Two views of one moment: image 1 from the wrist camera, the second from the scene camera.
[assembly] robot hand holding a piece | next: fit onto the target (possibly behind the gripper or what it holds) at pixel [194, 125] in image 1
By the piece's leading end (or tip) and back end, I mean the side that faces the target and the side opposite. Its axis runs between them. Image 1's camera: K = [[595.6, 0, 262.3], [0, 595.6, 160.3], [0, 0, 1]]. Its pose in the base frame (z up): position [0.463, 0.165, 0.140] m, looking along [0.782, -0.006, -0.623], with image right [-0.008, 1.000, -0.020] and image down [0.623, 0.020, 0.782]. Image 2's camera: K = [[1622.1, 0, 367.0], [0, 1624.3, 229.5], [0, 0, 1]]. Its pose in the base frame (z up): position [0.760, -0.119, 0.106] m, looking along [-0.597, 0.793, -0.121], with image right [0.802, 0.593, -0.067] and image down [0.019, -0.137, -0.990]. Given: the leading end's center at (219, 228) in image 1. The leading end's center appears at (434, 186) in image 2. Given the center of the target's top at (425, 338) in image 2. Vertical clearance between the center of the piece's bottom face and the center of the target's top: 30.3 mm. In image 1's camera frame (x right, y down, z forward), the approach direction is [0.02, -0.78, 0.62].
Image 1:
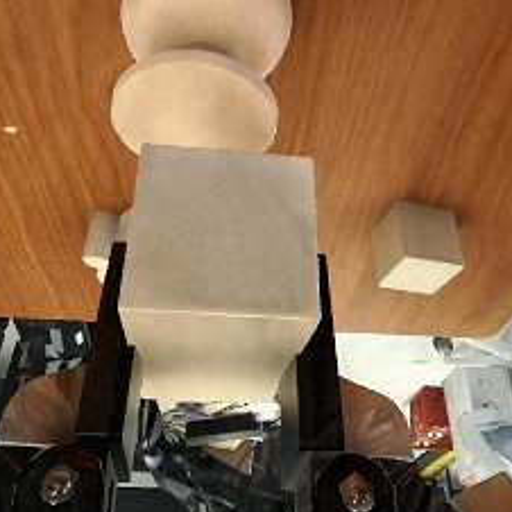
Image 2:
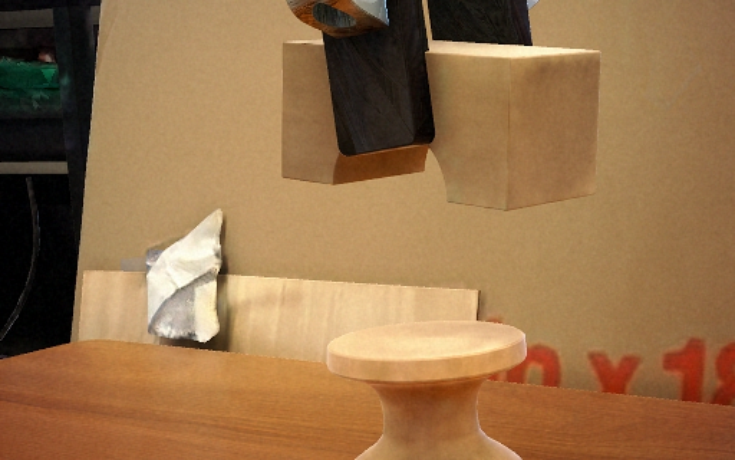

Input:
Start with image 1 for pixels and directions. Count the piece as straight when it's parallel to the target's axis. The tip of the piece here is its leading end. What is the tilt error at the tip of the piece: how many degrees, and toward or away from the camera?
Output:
5.3° toward the camera

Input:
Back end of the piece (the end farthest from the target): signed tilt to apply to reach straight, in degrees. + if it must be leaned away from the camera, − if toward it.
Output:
-5.3°

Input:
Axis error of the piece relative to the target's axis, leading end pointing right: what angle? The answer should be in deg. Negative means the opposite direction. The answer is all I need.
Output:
-0.6

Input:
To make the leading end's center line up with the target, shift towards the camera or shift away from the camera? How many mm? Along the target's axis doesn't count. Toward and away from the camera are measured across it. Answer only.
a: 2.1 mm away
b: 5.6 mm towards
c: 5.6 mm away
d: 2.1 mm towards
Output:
a

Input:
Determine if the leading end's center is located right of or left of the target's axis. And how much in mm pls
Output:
Right, 8.0 mm

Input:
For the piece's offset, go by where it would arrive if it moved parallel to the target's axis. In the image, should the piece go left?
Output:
Yes
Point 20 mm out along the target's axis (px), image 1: (186, 191)
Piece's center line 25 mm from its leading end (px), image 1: (211, 348)
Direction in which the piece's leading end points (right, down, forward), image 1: [0.02, -0.84, 0.55]
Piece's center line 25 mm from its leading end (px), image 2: (436, 64)
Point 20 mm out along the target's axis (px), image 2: (419, 241)
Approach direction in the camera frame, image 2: [0.07, 0.99, 0.12]
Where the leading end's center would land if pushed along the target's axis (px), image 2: (443, 330)
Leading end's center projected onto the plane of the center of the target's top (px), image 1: (227, 122)

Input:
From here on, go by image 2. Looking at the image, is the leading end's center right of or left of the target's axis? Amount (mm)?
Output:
Right, 3.7 mm

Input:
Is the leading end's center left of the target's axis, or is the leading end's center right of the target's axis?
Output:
Right
